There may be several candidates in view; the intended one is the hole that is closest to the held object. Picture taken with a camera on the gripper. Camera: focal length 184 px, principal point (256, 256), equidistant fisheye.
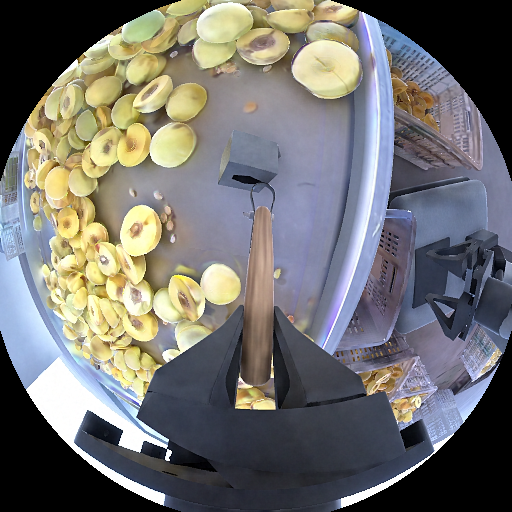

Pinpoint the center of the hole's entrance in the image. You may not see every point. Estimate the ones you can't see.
(246, 179)
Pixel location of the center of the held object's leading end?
(263, 183)
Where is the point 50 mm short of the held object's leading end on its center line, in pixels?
(261, 243)
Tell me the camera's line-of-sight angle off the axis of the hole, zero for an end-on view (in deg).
58.1°
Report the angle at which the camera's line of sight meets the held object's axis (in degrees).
51.5°
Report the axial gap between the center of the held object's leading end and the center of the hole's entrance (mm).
3 mm
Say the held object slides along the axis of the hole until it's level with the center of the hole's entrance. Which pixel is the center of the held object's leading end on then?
(263, 180)
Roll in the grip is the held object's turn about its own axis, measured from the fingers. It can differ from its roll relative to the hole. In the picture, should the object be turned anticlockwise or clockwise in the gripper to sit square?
anticlockwise
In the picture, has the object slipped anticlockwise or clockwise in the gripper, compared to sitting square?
clockwise
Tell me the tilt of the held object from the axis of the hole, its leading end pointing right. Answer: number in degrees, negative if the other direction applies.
0.9
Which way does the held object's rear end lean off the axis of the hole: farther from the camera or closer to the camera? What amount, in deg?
Closer, 7.5°
